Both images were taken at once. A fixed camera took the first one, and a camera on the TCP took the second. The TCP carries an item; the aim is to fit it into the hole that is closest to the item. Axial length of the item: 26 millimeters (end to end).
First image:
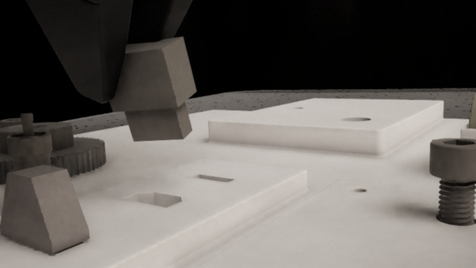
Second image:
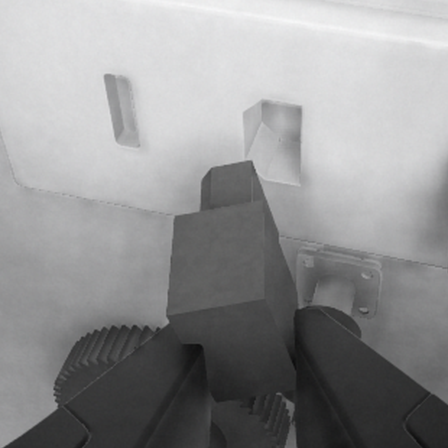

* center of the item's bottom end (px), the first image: (164, 134)
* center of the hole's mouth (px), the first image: (154, 198)
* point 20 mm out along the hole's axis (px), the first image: (149, 133)
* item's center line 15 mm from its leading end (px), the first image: (150, 85)
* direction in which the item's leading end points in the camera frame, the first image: [0.20, 0.90, 0.38]
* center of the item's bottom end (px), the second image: (239, 203)
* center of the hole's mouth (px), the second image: (273, 144)
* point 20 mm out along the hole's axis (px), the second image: (240, 229)
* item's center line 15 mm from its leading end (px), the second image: (239, 284)
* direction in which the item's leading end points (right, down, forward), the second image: [-0.06, -0.69, 0.72]
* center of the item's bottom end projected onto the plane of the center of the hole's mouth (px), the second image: (274, 116)
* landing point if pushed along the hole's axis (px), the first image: (168, 201)
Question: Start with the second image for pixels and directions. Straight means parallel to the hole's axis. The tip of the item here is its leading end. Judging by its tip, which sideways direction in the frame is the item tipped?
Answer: Left
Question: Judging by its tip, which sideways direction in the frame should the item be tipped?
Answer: Right
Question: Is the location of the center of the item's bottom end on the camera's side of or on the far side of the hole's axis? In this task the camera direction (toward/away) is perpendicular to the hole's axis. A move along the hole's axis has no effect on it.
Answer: camera's side
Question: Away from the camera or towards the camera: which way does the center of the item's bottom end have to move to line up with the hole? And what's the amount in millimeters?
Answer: 6 mm away
